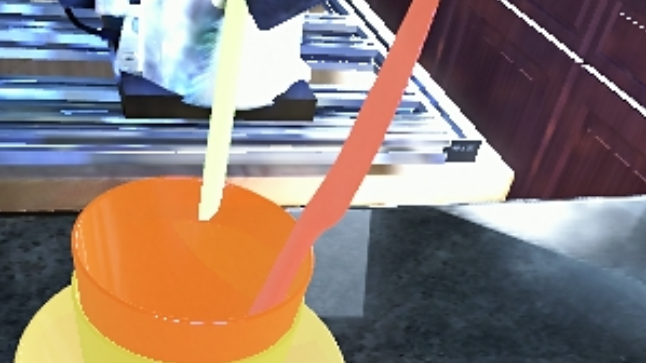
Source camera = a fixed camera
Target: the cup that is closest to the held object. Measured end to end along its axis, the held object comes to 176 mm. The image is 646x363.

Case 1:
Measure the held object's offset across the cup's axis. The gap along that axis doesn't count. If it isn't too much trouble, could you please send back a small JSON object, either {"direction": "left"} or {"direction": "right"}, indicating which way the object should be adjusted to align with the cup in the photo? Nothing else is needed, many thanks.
{"direction": "left"}
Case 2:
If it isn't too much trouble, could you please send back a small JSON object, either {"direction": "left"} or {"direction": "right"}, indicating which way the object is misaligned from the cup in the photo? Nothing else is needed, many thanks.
{"direction": "right"}
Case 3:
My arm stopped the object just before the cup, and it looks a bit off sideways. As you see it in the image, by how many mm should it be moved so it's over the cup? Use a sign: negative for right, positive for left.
+2 mm
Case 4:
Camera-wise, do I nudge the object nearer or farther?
nearer
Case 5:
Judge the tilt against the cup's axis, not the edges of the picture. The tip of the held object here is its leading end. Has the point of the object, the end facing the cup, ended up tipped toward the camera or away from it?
Toward the camera
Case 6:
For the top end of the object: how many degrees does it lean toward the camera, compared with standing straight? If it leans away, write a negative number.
-7°
